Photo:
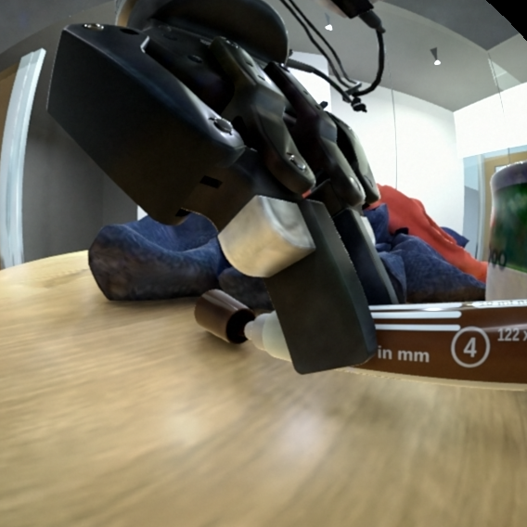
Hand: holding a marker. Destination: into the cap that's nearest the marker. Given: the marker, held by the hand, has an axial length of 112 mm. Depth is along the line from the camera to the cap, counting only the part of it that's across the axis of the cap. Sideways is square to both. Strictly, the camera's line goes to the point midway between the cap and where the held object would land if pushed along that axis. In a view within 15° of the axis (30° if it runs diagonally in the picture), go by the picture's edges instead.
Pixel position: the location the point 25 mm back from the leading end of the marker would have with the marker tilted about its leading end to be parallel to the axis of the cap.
[285, 357]
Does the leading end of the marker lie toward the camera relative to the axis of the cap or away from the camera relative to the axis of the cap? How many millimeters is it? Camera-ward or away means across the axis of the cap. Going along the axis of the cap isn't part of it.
1.4 mm toward
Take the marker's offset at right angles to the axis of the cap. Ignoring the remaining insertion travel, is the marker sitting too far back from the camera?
No.
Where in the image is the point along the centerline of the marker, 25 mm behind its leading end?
[289, 335]
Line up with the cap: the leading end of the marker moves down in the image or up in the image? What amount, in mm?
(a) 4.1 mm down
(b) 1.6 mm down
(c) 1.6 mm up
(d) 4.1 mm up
c
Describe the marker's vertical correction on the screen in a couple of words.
Move it up
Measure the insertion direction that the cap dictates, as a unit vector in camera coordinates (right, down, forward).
[-0.55, -0.24, 0.80]
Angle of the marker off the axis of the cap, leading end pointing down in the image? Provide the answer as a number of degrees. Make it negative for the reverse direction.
15
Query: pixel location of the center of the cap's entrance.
[241, 326]
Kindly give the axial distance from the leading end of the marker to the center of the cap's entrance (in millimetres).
1.8
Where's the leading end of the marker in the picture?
[239, 330]
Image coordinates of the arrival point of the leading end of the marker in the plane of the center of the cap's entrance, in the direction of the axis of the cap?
[237, 328]
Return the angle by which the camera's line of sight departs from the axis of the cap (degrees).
42
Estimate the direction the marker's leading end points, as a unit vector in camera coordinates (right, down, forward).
[-0.60, 0.04, 0.80]
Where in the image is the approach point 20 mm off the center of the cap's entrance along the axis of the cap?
[275, 346]
